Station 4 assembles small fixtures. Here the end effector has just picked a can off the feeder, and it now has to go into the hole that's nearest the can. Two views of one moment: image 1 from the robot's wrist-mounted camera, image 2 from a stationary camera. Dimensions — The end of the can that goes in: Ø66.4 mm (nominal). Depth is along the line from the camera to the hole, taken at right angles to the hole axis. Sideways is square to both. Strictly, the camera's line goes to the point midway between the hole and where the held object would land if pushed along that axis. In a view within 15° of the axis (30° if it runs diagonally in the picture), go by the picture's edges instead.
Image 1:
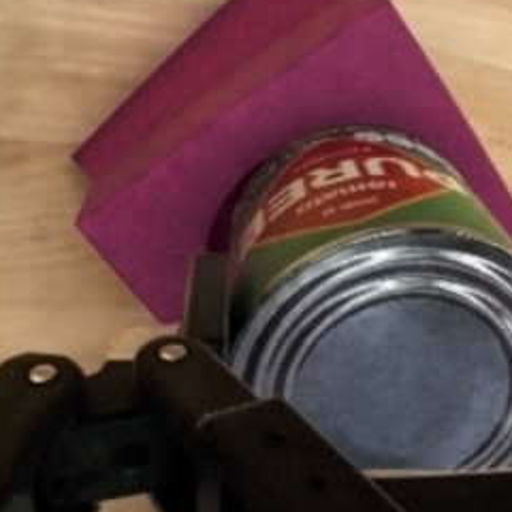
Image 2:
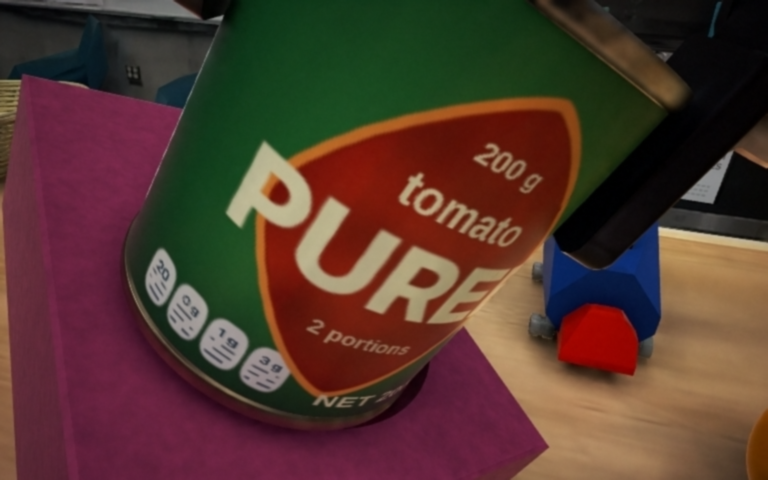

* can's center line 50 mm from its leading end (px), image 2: (411, 101)
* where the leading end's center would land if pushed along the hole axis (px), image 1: (353, 243)
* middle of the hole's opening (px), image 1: (336, 264)
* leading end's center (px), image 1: (355, 247)
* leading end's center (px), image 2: (283, 291)
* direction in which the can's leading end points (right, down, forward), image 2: [-0.53, 0.71, 0.46]
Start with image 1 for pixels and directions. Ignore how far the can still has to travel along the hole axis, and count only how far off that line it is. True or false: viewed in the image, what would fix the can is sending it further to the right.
False
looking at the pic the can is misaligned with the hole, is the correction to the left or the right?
to the left
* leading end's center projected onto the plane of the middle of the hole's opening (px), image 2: (279, 299)
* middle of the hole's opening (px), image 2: (302, 292)
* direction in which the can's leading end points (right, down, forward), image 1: [-0.05, -0.42, 0.91]
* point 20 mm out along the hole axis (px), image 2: (340, 228)
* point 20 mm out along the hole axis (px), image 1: (349, 295)
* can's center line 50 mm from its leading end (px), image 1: (385, 337)
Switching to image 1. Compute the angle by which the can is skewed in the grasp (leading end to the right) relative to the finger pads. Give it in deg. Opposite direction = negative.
0
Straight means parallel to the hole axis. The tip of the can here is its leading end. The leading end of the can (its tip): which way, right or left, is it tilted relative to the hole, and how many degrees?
Right, 3°
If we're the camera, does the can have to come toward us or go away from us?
away from us
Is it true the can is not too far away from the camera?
Yes
